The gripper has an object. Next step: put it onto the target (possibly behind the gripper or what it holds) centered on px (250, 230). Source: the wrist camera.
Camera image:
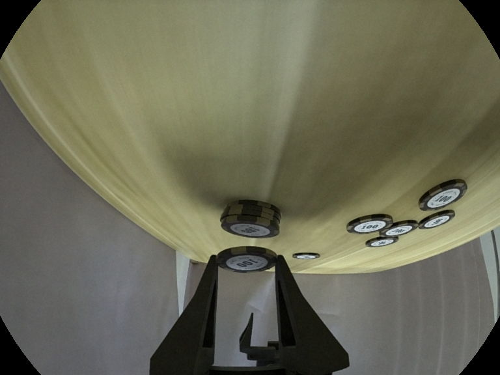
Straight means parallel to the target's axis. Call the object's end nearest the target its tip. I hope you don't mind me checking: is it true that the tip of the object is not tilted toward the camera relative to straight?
Yes
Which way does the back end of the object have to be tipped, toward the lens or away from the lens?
Away from the lens
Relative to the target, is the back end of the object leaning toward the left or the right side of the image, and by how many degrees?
Toward the right side, 7 degrees
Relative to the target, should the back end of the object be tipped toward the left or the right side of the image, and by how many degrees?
Toward the left side, 7 degrees
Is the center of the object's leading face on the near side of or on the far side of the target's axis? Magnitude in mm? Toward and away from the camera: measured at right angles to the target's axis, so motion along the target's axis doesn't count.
Unclear from this view: somewhere between 3.0 mm to the near side and 8.0 mm to the far side. I'd look again from closer, or from another side.
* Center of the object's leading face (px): (246, 259)
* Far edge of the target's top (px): (249, 237)
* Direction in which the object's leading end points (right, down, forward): [-0.02, -0.72, 0.69]
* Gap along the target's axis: 19.4 mm
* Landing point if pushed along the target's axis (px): (250, 231)
